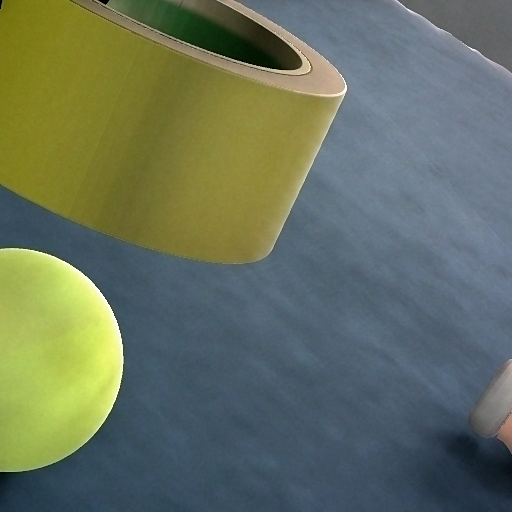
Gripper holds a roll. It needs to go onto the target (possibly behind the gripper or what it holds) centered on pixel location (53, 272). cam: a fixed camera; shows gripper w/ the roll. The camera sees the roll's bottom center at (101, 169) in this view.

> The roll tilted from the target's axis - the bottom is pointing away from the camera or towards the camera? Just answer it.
towards
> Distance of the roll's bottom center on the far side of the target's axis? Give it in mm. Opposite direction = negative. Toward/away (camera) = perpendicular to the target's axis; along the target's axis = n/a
+0.6
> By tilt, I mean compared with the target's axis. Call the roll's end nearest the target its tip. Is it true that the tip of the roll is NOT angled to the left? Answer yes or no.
yes
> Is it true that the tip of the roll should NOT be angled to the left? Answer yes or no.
no
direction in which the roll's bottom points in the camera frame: [-0.40, 0.87, 0.30]
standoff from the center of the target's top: 35.5 mm
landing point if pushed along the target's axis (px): (52, 271)
